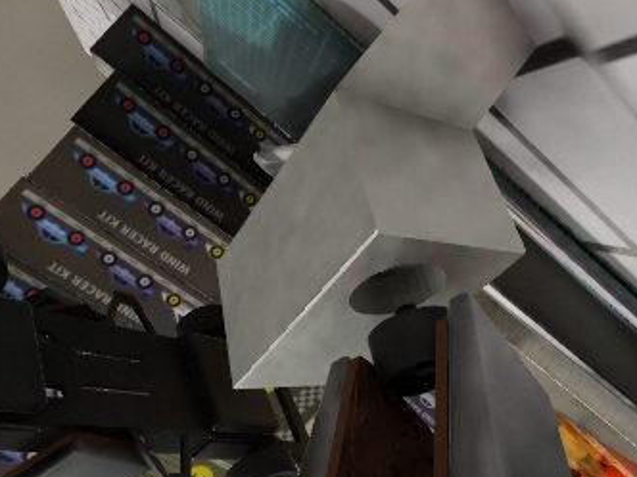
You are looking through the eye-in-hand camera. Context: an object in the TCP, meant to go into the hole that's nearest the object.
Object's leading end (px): (405,309)
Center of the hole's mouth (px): (398,290)
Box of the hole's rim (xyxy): [349, 263, 445, 315]
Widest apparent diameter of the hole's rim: 100 px
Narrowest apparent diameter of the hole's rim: 44 px
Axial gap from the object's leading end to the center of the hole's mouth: 2.7 mm
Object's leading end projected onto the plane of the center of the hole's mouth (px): (401,296)
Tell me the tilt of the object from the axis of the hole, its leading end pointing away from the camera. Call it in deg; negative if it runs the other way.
1
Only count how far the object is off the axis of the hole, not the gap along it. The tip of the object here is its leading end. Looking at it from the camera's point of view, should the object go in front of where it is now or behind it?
front
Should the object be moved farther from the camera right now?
No
